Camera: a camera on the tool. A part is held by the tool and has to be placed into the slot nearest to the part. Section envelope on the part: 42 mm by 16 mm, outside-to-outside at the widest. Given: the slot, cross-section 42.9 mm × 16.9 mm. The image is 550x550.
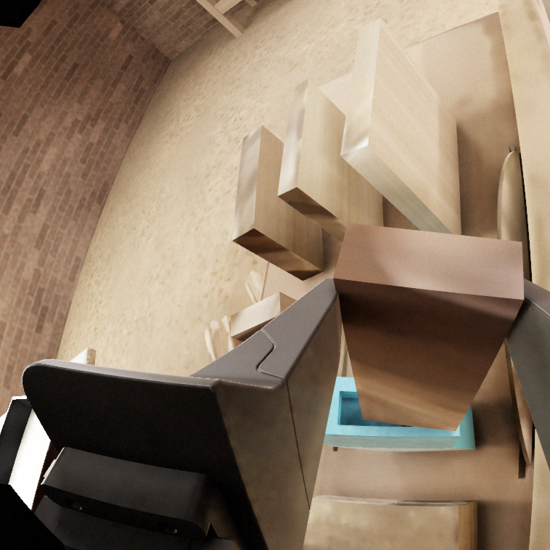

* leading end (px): [411, 409]
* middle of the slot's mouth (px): [384, 409]
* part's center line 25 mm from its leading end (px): [414, 392]
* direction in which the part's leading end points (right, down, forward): [0.03, 0.63, 0.77]
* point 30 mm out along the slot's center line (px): [383, 389]
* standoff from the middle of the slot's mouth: 4.8 mm
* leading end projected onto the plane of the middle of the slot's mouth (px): [411, 412]
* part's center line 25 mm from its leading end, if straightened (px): [414, 392]
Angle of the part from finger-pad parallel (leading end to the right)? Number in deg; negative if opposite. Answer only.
2
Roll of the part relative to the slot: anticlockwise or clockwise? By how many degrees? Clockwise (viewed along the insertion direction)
clockwise, 7°
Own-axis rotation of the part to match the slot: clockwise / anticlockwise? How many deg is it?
anticlockwise, 7°
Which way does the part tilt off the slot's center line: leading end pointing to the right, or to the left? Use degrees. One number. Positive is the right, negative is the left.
0
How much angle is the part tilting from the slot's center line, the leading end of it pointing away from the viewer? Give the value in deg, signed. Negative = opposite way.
-1
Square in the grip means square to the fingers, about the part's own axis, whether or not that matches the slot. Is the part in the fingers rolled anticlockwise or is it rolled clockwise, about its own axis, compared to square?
clockwise
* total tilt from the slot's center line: 1°
